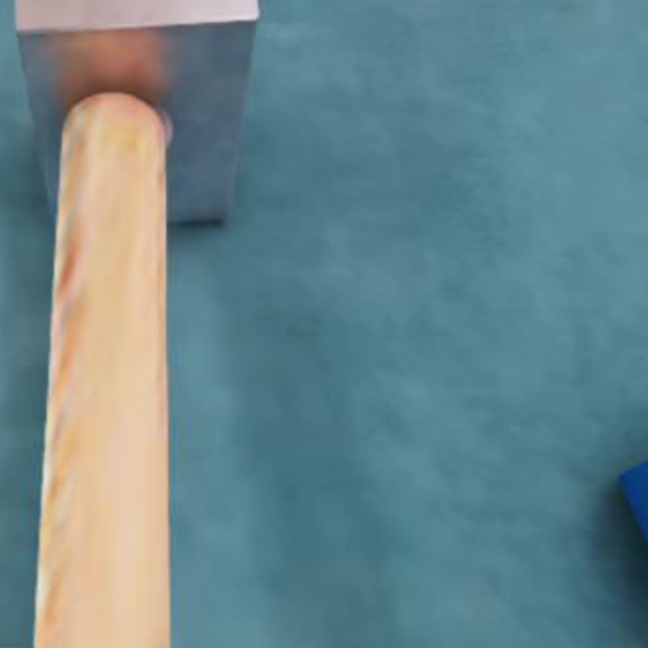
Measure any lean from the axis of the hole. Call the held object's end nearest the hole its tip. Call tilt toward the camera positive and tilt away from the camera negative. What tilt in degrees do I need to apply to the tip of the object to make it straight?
+9°
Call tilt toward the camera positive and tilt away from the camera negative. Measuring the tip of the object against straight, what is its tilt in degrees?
-9°
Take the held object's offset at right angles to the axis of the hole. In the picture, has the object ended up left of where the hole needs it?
Yes
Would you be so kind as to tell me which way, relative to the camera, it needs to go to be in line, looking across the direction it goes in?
Away from the camera
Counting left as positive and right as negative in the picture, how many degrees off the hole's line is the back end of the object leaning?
4°
